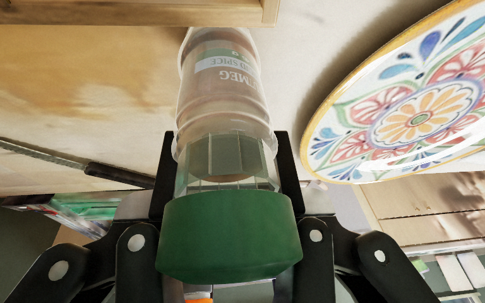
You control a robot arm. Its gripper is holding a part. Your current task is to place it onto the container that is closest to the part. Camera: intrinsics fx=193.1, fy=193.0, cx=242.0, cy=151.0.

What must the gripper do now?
Swing the part's rear end 8° toward the camera, pivoting on its leading end. Then slide it straight on.
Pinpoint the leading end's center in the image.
(229, 206)
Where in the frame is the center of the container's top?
(228, 197)
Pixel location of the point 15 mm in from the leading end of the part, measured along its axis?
(231, 258)
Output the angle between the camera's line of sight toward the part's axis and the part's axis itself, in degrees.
78°
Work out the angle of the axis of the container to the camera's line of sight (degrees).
67°
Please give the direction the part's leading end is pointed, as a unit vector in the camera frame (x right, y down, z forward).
[-0.06, -0.88, 0.46]
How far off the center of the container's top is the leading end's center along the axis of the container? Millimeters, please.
3 mm
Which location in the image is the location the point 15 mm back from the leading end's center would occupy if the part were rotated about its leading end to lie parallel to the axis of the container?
(232, 258)
